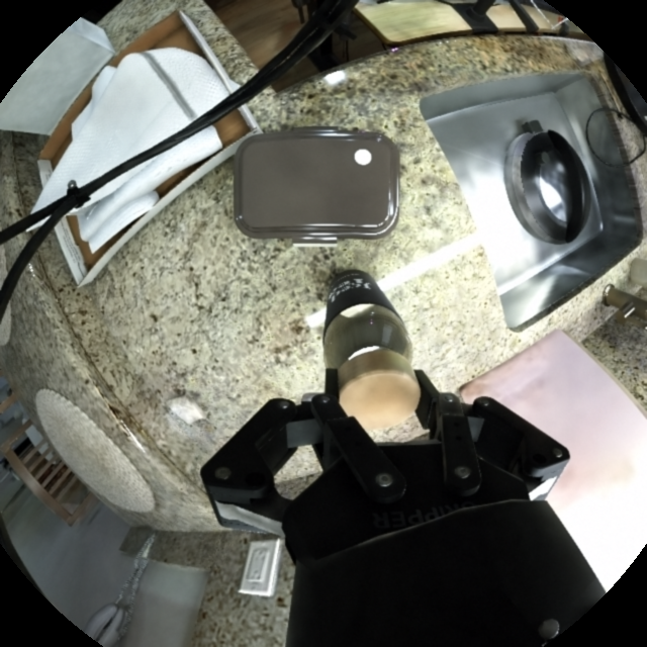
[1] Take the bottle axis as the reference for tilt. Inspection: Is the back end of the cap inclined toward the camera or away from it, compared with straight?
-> The back end is inclined 9° away from the camera.
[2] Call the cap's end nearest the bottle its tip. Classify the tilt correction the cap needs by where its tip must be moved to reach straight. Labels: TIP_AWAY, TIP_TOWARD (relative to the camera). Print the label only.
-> TIP_AWAY
